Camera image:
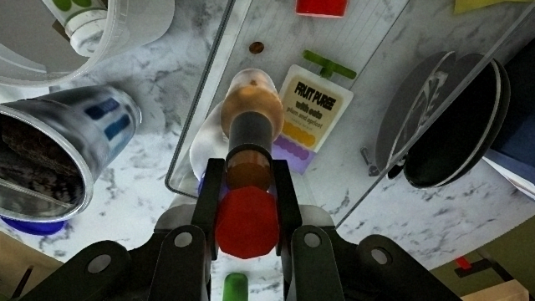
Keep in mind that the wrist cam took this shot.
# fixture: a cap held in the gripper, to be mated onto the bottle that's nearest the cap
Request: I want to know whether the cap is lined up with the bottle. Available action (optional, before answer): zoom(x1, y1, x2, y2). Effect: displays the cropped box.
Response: zoom(190, 110, 330, 250)
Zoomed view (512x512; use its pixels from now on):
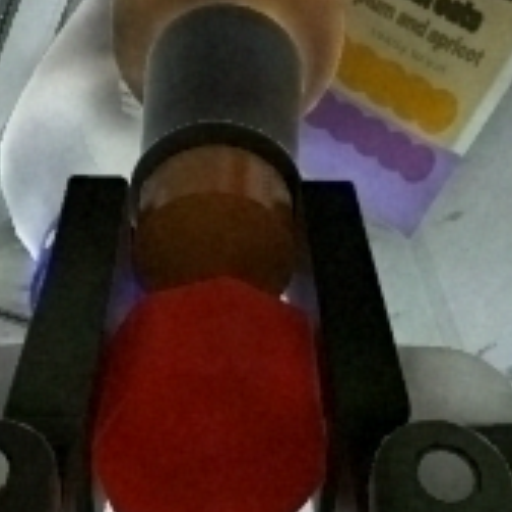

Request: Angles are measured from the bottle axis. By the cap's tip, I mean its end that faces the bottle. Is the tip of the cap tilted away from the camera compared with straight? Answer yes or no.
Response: yes

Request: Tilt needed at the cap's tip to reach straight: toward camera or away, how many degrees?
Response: Toward, 4°
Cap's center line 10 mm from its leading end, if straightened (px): (213, 440)
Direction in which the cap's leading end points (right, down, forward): [-0.07, -0.43, 0.90]
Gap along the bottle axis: 12.9 mm
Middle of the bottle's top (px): (214, 260)

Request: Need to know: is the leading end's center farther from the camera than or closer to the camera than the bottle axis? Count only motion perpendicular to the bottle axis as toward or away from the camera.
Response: Farther

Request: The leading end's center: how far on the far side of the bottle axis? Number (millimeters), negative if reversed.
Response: 4.8
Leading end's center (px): (214, 367)
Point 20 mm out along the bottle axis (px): (211, 383)
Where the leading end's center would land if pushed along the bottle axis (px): (215, 291)
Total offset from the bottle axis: 4.8 mm
